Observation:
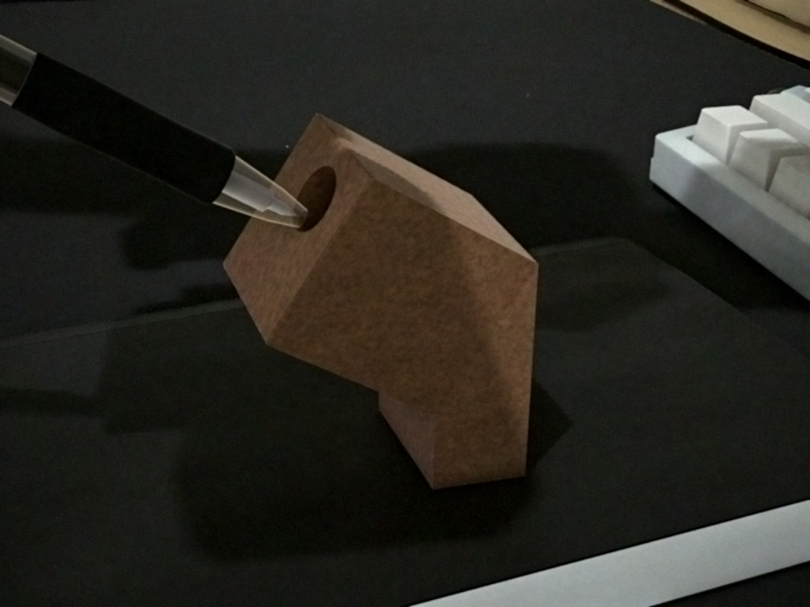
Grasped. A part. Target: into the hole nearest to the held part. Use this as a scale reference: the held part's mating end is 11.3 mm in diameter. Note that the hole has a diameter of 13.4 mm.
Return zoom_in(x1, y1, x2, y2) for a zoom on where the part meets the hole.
zoom_in(110, 50, 410, 350)
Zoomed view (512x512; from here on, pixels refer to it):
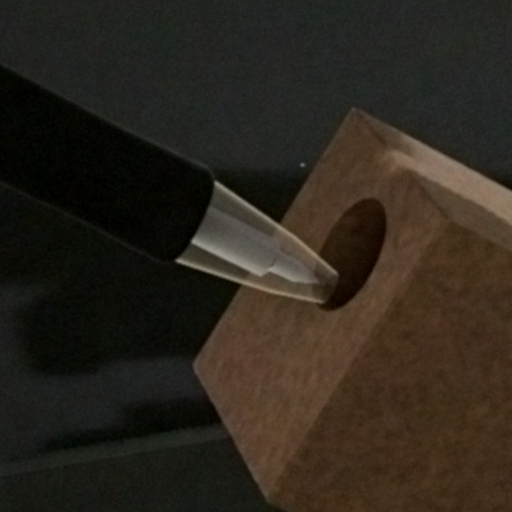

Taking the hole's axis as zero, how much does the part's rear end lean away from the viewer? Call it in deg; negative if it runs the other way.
10

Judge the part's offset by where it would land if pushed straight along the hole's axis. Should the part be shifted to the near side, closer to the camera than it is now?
No

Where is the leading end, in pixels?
(329, 287)

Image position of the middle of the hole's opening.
(349, 254)

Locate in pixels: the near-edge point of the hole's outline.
(375, 266)

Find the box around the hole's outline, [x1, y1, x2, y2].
[312, 197, 386, 311]

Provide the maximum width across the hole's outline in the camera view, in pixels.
124

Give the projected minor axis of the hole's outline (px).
56

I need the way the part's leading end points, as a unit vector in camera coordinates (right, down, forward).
[0.83, 0.41, 0.38]

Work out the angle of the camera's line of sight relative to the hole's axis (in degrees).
63

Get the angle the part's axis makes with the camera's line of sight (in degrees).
73

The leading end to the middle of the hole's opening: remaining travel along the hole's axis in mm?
1.4 mm

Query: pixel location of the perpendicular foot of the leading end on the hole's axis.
(338, 249)

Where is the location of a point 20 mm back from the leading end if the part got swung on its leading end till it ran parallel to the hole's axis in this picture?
(173, 213)

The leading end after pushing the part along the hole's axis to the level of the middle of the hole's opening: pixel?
(340, 293)

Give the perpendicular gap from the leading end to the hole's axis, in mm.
4.7
